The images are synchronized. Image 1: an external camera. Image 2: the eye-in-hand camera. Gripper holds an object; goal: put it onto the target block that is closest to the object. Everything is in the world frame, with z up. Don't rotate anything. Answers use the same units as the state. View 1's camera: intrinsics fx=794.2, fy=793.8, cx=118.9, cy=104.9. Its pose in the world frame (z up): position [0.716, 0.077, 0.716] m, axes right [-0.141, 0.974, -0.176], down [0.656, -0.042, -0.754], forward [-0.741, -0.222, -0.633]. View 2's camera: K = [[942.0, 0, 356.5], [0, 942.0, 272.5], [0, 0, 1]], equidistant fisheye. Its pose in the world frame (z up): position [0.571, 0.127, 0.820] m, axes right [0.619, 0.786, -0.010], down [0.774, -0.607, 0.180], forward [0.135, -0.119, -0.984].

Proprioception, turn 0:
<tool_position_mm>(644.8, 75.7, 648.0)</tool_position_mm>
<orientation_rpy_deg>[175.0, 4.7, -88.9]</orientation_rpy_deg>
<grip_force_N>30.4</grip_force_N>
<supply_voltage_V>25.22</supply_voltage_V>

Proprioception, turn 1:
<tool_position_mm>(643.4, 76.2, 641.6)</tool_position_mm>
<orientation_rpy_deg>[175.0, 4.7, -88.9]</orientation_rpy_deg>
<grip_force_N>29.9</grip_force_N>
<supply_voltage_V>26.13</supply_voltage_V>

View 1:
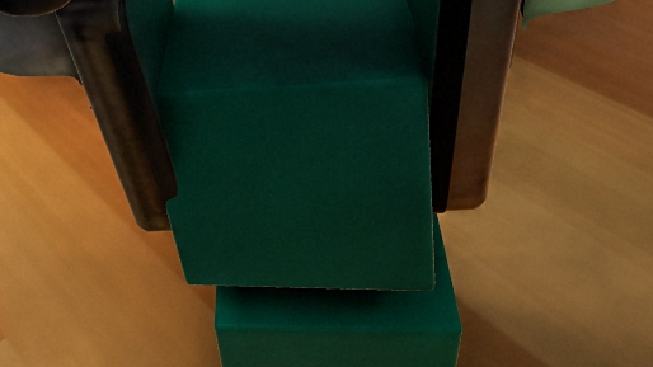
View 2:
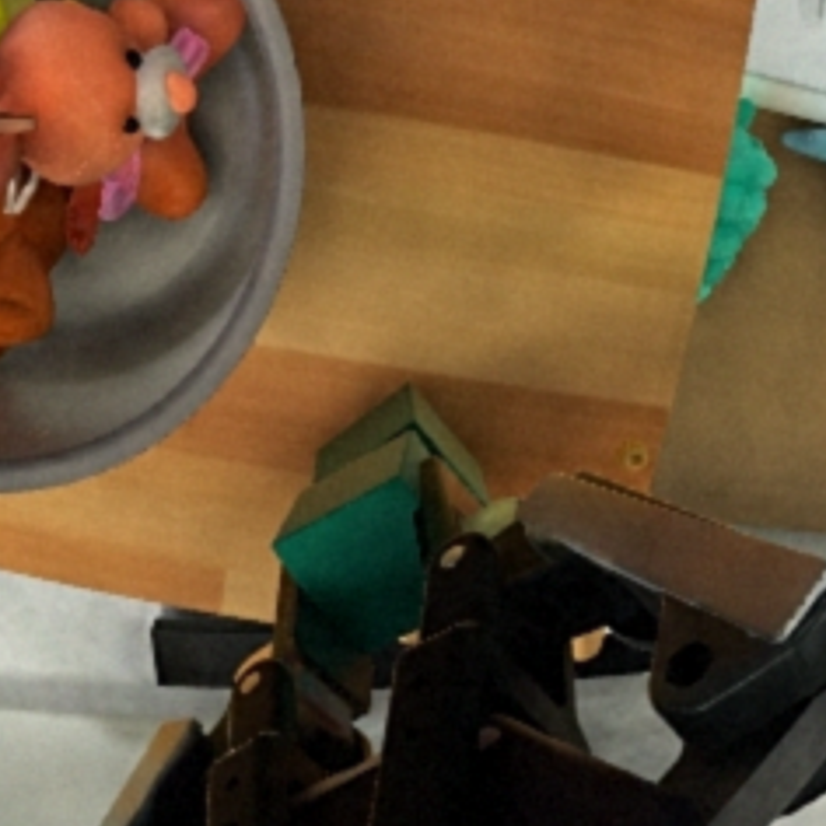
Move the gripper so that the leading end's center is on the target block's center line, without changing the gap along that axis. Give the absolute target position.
(645.0, 78.1, 641.6)
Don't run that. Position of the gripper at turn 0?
(644.8, 75.7, 648.0)
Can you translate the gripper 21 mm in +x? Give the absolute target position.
(664.4, 76.2, 641.6)
